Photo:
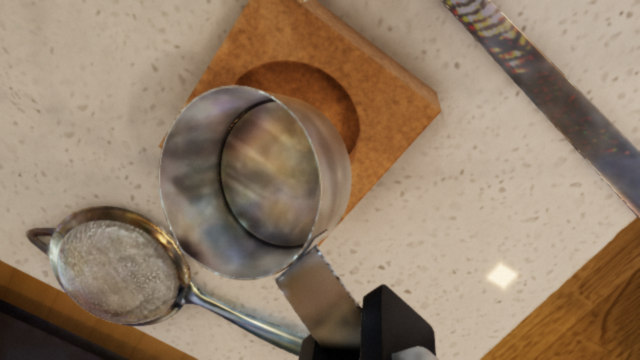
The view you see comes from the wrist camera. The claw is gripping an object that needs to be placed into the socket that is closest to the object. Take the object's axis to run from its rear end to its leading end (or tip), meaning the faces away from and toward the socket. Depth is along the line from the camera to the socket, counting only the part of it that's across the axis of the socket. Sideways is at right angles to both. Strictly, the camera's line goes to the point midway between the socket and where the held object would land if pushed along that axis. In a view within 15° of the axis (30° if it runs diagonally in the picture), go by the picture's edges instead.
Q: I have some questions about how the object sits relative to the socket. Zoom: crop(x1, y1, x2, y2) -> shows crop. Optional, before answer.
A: crop(150, 10, 430, 290)
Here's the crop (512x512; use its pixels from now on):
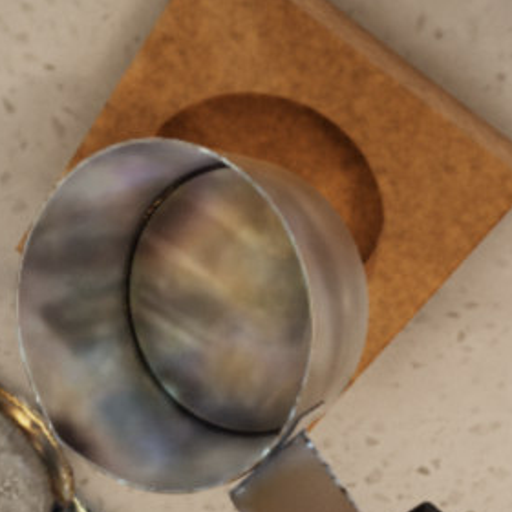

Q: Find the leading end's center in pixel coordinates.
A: [240, 300]

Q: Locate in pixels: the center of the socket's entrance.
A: [254, 222]

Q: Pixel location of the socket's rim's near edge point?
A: [301, 103]

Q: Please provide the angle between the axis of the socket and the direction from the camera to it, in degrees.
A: 24.4

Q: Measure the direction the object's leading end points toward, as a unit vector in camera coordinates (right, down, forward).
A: [0.43, -0.12, 0.89]

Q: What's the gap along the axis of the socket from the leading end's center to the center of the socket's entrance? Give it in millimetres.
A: 39.2 mm

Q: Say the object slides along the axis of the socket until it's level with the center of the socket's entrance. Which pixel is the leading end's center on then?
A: [271, 219]

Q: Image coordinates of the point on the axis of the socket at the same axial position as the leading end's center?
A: [219, 305]

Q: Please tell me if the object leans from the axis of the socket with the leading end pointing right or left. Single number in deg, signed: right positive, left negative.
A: +25.4

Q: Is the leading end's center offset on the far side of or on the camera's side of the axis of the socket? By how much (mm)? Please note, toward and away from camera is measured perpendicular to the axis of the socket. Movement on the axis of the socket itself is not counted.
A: 2.4 mm to the camera's side

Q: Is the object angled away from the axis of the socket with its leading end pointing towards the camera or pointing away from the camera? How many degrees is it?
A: 10.6° away
